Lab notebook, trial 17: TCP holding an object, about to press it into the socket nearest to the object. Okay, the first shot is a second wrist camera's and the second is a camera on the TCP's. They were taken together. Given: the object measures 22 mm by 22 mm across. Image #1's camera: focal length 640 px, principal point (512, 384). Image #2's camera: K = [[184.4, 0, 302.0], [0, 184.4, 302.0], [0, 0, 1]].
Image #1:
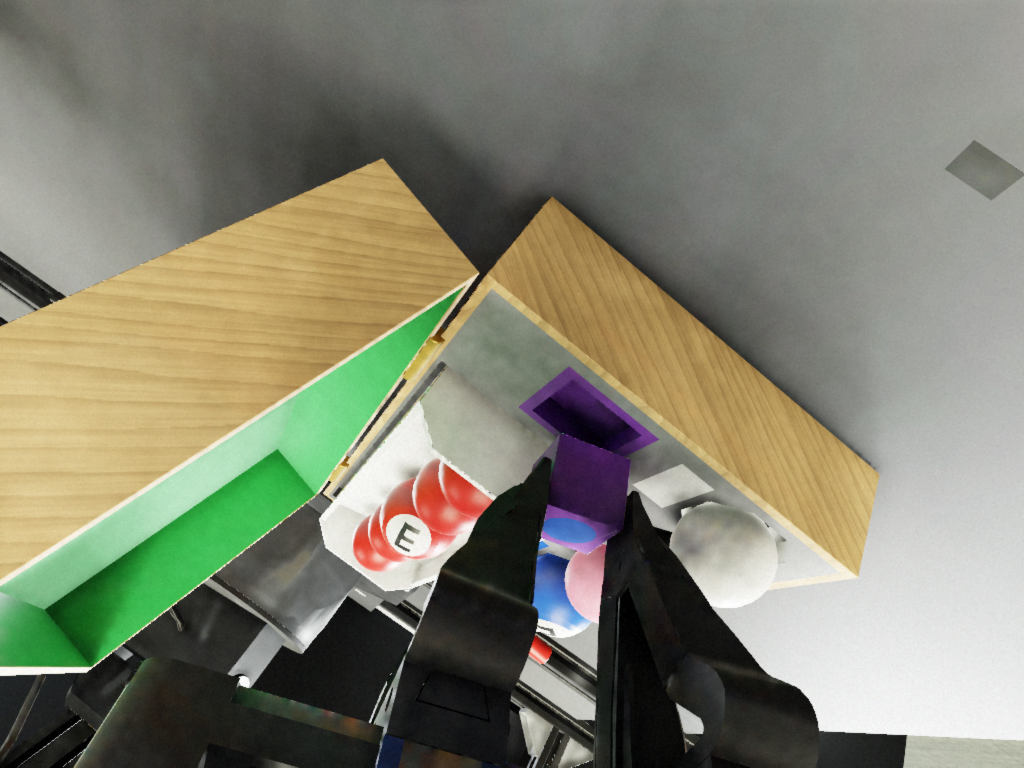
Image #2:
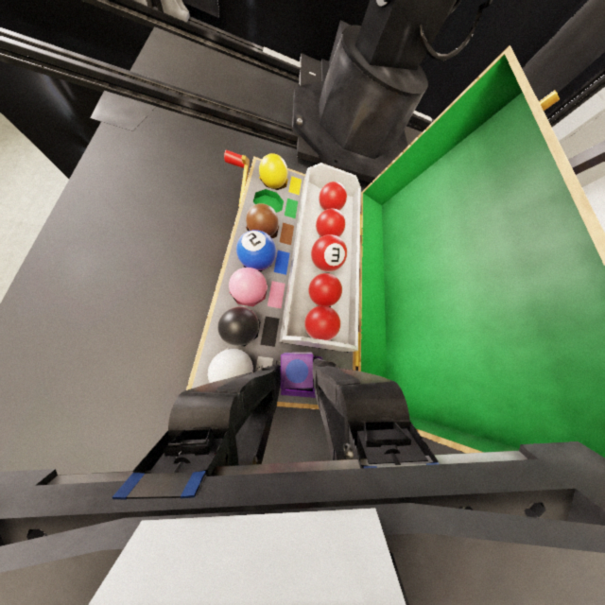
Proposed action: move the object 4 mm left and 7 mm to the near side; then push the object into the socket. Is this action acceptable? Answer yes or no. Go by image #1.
No. Tilt the object's back end 16° left, pivoting on its leading end. Turn it 9° clockwise, as seen from its back end. Then make that move, and push it straight in.

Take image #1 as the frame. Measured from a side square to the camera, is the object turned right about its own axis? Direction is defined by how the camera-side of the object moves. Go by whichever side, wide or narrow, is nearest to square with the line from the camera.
Yes
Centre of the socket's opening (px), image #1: (584, 422)
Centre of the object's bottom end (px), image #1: (580, 461)
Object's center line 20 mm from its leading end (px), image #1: (569, 524)
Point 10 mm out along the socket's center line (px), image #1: (570, 448)
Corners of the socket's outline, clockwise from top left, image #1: (531, 409), (573, 379), (643, 436), (594, 460)
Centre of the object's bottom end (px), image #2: (298, 366)
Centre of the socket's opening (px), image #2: (302, 375)
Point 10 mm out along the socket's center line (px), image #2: (306, 376)
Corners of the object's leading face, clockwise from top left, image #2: (284, 352), (311, 352), (312, 381), (283, 382)
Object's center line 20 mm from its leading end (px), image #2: (297, 370)
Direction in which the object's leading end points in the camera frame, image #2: [0.01, 0.22, 0.98]
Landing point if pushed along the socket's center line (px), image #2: (295, 366)
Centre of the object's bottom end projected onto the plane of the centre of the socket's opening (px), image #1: (591, 441)
